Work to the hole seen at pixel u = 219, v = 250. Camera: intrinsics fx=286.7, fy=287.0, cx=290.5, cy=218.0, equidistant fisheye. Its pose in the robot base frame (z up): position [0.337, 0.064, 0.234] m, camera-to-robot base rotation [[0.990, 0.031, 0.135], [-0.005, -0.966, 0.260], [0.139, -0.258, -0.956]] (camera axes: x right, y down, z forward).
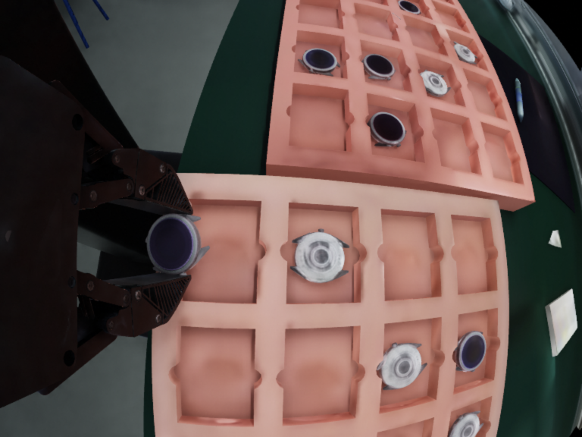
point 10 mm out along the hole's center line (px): (218, 247)
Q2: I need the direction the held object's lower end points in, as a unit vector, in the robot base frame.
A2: [0.25, 0.15, -0.96]
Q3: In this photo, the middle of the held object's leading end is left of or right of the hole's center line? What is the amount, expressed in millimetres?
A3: left, 29 mm
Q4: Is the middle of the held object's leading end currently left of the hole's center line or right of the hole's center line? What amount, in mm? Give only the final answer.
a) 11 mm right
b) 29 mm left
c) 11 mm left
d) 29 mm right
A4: b
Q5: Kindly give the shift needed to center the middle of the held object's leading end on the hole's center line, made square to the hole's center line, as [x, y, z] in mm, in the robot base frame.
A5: [29.4, -0.4, 0.0]
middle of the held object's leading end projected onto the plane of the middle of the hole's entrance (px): (182, 248)
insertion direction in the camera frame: [-0.14, 0.26, 0.96]
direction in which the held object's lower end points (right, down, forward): [0.11, 0.11, 0.99]
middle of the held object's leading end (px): (177, 244)
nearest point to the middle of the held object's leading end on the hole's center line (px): (217, 246)
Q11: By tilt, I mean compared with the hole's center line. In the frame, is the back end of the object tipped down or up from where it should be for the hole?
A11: down
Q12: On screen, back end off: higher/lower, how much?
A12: Lower, 9°
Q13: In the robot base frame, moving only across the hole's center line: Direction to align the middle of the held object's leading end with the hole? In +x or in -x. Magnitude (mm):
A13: +x, 29 mm
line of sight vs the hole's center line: 11°
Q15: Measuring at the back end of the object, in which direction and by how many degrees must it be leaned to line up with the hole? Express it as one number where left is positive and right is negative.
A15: -14°
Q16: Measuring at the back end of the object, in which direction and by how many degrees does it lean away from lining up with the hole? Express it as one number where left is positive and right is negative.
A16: +14°
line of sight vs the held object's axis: 29°
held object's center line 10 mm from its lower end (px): (170, 243)
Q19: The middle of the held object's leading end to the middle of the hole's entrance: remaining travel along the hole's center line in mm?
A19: Hard to tell from nearly end-on: probably 9 to 32 mm. A side view would help.
